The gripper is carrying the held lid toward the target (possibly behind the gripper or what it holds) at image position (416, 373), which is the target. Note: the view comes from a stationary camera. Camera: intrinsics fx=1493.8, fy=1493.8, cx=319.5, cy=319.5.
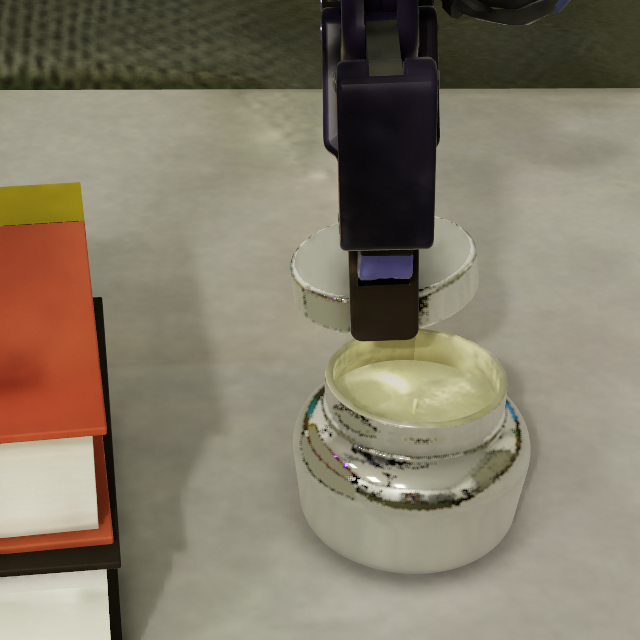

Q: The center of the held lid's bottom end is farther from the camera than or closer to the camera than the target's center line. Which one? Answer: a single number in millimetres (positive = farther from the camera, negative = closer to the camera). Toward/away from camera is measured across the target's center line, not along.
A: +22.8

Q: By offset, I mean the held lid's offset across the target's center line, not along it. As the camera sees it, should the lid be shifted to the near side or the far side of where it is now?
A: the near side
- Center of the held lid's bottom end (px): (385, 287)
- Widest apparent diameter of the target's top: 183 px
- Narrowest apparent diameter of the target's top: 98 px
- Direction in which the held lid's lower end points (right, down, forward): [0.12, 0.86, 0.50]
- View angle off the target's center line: 57 degrees
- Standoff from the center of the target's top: 19.6 mm
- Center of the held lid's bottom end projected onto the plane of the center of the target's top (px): (383, 336)
